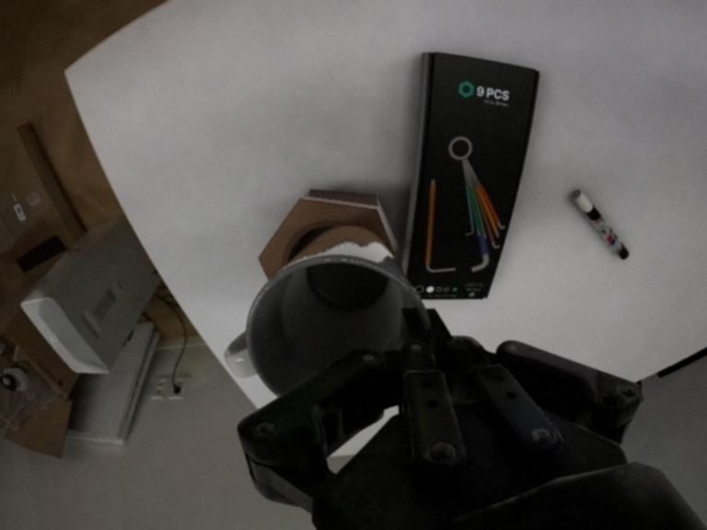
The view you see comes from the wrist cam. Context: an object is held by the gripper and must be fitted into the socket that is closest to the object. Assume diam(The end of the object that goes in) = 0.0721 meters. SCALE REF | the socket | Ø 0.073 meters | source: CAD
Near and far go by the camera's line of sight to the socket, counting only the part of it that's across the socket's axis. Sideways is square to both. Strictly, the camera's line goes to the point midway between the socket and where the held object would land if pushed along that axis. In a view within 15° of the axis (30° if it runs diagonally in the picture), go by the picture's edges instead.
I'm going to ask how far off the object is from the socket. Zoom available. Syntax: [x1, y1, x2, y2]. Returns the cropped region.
[240, 150, 470, 380]
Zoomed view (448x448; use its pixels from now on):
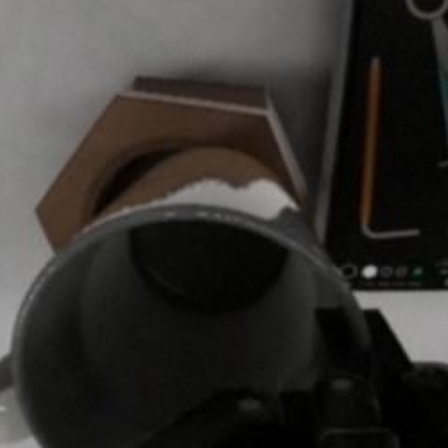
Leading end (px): [210, 232]
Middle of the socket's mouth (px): [173, 233]
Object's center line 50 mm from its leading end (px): [204, 273]
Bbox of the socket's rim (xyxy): [92, 149, 258, 311]
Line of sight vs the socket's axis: 18°
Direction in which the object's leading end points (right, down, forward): [0.02, -0.26, 0.96]
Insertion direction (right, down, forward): [0.09, -0.25, 0.96]
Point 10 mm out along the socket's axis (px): [170, 239]

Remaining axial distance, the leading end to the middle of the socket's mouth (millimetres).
Hard to tell from this far: probably 0 to 29 mm. A closer look would help.
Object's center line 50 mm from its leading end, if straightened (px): [195, 271]
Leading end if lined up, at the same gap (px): [168, 242]
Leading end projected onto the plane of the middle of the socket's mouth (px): [213, 223]

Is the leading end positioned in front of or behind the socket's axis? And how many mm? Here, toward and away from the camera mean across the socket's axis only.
In front, 11.7 mm

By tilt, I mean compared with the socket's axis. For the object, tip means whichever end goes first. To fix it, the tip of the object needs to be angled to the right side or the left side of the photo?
It needs to be angled to the right side.

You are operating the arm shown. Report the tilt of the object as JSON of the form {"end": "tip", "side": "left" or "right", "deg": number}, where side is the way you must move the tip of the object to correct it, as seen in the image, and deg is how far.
{"end": "tip", "side": "right", "deg": 4}

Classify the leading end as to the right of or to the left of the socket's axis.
Right
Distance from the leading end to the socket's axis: 17.9 mm
